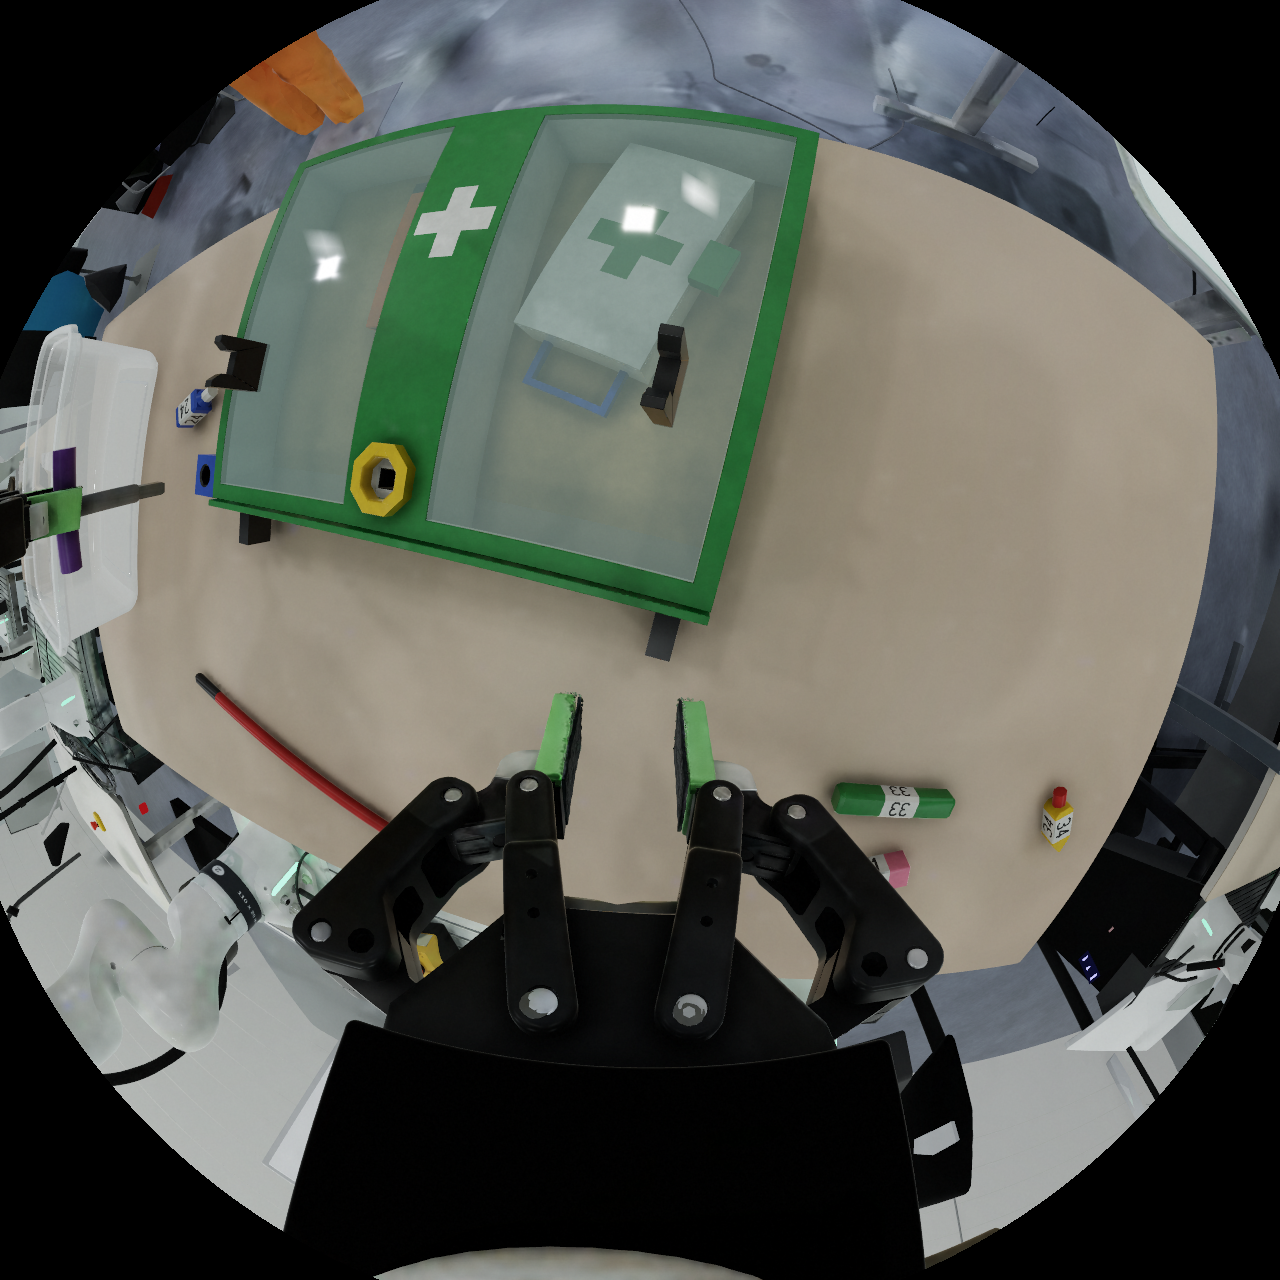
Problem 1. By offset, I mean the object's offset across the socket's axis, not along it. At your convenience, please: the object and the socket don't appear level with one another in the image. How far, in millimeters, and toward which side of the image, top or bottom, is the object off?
Toward the bottom, 5 mm

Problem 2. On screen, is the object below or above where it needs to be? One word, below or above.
below

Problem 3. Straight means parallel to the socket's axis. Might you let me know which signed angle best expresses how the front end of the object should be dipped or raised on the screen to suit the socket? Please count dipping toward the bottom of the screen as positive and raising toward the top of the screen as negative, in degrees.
+4.1°
